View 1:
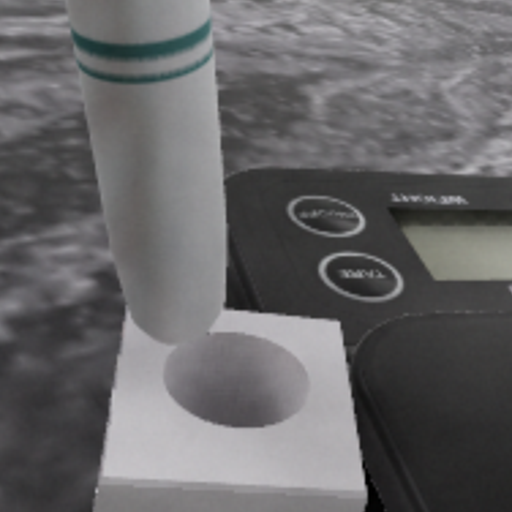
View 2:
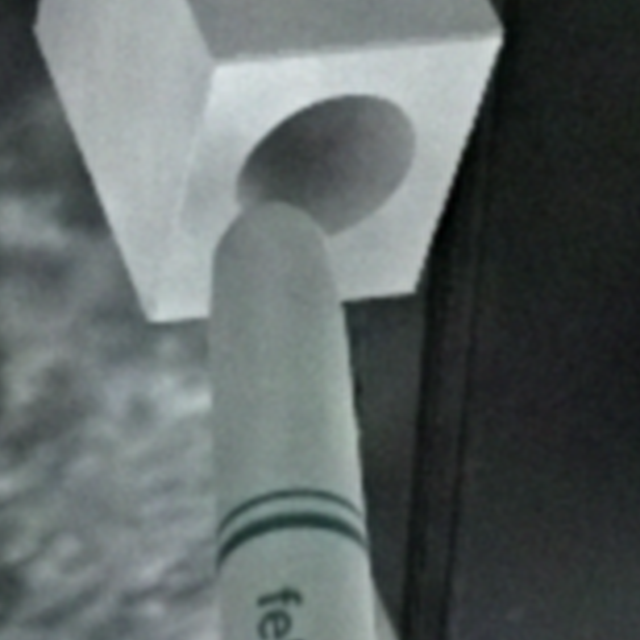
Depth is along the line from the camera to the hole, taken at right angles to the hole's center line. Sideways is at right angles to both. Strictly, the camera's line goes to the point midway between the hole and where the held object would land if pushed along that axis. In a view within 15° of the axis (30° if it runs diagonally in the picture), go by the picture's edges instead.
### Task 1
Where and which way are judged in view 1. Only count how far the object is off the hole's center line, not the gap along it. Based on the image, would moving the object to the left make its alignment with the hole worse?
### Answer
Yes
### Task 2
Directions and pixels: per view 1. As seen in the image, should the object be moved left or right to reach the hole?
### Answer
Right
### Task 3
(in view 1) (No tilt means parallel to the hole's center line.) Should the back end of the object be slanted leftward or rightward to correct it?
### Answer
It should be slanted rightward.
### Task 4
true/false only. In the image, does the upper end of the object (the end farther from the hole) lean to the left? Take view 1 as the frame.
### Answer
true
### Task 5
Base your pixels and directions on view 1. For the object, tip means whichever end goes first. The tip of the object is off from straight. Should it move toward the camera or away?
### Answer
toward
